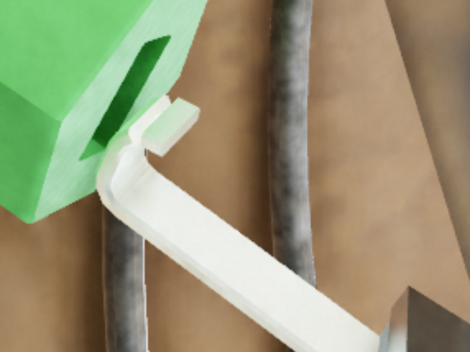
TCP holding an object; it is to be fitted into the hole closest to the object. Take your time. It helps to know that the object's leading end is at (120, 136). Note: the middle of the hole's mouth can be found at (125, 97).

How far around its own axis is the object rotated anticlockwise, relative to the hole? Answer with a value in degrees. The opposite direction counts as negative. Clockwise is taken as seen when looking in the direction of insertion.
27
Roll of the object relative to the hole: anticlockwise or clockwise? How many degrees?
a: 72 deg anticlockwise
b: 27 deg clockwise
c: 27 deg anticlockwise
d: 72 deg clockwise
c
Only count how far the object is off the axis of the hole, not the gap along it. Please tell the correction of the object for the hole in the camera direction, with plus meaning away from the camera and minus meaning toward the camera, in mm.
-5 mm
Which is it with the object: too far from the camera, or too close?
Too far from the camera, 5 mm.
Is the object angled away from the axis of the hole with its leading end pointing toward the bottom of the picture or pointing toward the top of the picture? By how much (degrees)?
2 deg up
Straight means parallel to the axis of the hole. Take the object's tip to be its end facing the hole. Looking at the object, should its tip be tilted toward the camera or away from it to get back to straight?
away
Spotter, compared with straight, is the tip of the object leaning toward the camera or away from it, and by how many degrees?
Toward the camera, 3°
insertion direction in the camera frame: [-0.80, -0.55, 0.23]
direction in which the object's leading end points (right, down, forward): [-0.79, -0.58, 0.18]
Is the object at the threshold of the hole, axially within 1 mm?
yes
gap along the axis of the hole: 1 mm
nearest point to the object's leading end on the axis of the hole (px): (132, 101)
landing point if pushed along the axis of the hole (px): (114, 132)
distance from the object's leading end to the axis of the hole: 6 mm
